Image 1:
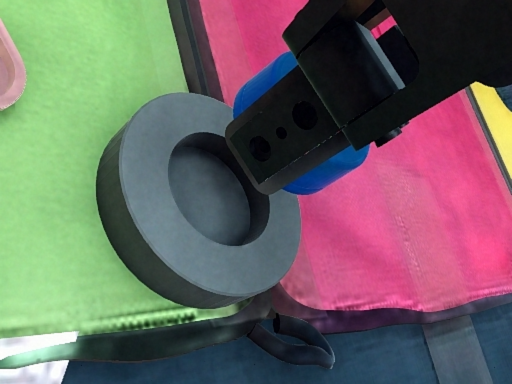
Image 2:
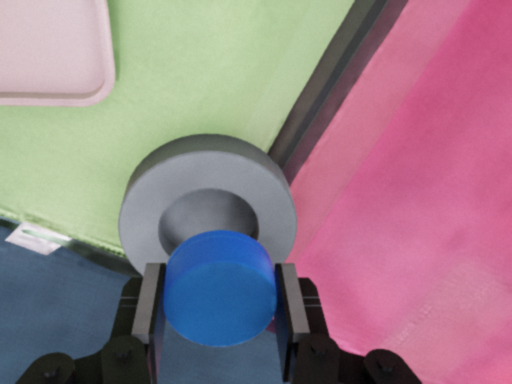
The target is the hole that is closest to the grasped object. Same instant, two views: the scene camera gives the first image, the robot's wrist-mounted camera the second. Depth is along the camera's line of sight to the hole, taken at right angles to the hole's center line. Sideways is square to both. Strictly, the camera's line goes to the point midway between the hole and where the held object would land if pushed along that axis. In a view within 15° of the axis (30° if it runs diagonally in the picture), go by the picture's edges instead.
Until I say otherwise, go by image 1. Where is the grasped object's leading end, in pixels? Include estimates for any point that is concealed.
[282, 137]
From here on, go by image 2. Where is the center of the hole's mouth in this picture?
[209, 231]
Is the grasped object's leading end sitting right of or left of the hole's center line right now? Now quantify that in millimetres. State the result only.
4.0 mm right
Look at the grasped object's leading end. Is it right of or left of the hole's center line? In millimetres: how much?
4.0 mm right
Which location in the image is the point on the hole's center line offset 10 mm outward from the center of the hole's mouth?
[209, 245]
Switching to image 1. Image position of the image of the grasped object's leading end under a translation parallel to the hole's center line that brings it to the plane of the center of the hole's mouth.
[225, 178]
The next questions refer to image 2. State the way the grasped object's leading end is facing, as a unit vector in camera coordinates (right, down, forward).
[-0.08, -0.50, 0.86]
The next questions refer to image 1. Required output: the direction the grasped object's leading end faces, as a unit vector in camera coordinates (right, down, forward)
[-0.62, 0.40, 0.67]
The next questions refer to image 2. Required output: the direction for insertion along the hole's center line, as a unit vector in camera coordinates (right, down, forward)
[-0.08, -0.51, 0.86]
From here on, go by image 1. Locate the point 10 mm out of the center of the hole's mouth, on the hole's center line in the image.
[239, 175]
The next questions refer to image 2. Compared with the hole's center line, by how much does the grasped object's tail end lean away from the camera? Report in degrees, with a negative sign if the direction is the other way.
0
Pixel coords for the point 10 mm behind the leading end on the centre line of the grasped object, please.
[220, 290]
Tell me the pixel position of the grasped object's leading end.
[220, 272]
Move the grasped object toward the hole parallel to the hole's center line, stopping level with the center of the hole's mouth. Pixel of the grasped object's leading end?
[218, 227]
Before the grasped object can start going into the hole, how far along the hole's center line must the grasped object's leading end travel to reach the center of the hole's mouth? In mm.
30.3 mm
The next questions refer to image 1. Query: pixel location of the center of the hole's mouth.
[222, 187]
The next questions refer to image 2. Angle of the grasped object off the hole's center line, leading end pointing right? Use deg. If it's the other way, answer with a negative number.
0
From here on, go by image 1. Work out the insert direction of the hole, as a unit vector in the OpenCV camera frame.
[-0.63, 0.40, 0.67]
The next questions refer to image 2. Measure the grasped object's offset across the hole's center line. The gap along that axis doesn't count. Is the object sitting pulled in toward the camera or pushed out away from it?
Pulled in toward the camera, 2.2 mm.
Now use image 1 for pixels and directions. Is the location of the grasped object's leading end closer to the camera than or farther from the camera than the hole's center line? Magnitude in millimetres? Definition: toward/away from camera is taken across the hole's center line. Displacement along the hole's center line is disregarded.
4.1 mm farther
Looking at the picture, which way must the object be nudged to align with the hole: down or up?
Down
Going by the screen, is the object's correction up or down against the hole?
The correction is down on the screen.
